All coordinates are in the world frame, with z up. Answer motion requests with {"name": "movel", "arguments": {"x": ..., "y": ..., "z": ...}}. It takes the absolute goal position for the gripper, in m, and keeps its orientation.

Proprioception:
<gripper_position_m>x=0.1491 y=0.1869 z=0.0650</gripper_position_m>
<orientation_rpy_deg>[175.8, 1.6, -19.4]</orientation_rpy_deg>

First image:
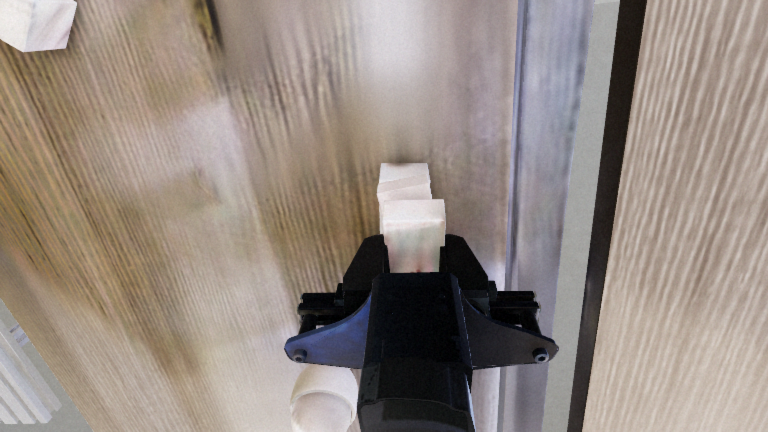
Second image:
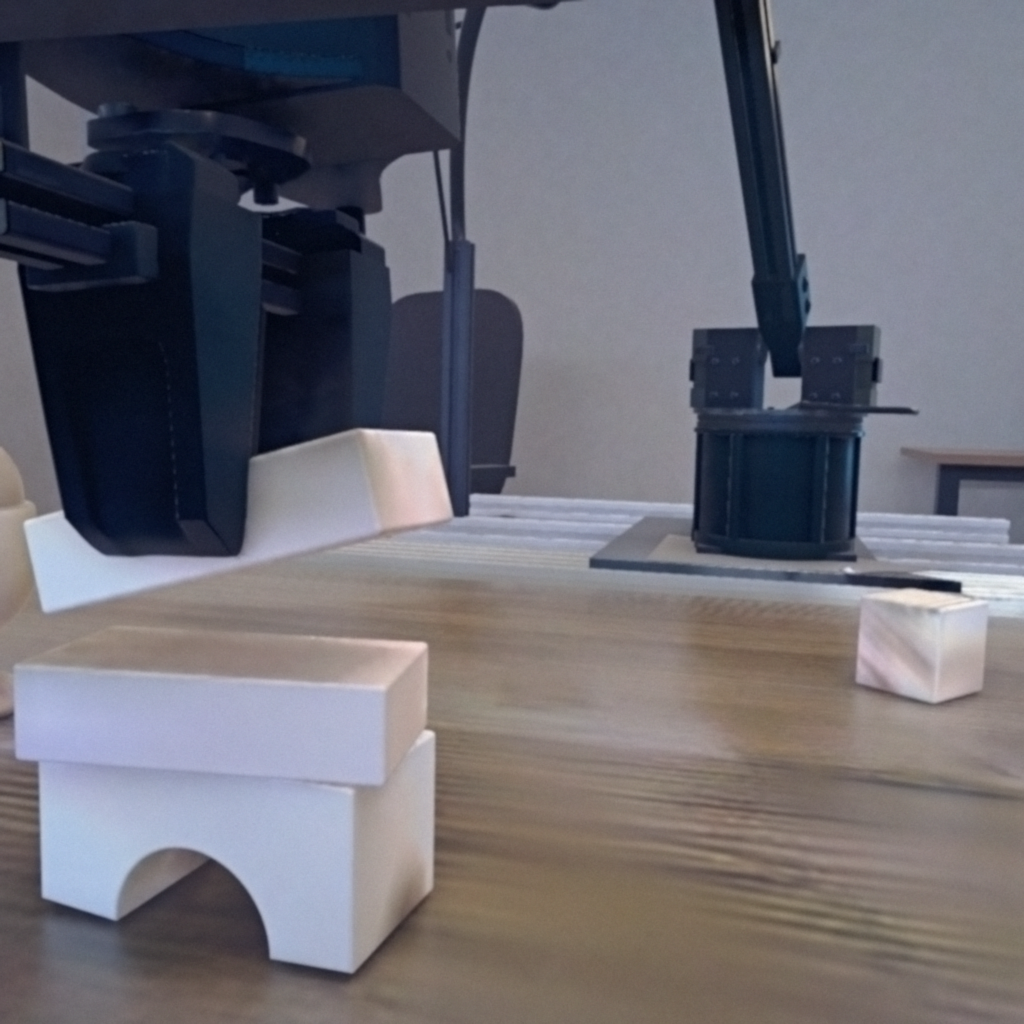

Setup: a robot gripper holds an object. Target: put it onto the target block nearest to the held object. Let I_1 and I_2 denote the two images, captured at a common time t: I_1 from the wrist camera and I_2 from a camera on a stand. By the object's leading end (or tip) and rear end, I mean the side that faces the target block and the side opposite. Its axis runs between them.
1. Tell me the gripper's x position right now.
0.1491
